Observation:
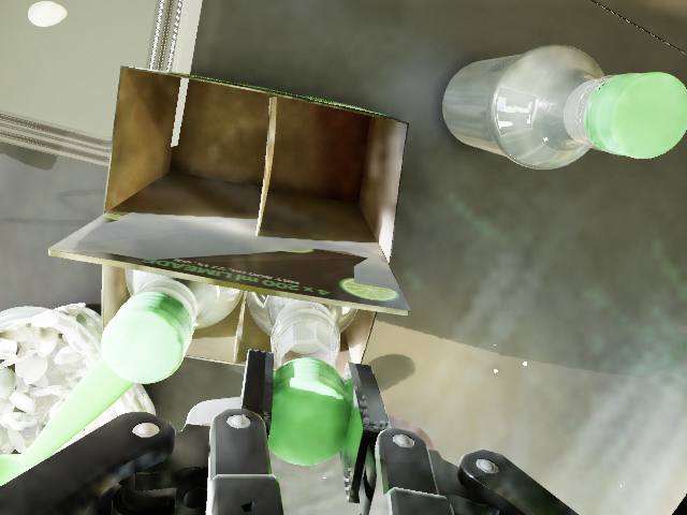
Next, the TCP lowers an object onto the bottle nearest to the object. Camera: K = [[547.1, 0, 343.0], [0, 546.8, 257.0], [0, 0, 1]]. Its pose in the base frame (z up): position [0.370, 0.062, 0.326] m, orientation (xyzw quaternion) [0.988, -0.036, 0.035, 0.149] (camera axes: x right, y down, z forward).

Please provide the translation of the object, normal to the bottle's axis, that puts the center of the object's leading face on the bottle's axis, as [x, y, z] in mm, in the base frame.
[0.8, 2.1, 0.0]
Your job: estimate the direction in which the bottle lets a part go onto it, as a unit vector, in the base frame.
[0.00, 0.00, -1.00]
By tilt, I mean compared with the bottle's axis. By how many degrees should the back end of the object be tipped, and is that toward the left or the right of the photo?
2°, toward the left.
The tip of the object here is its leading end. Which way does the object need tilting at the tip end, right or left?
Right
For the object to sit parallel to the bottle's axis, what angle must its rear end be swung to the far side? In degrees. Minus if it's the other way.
5
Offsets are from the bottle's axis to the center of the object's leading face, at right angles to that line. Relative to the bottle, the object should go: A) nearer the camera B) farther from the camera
A
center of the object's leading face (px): (305, 396)
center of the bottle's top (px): (306, 366)
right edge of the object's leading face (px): (346, 393)
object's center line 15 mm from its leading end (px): (307, 420)
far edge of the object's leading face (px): (306, 433)
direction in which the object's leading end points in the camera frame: [-0.11, -0.21, 0.97]
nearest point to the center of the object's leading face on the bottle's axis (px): (307, 389)
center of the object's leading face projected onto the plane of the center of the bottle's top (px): (304, 372)
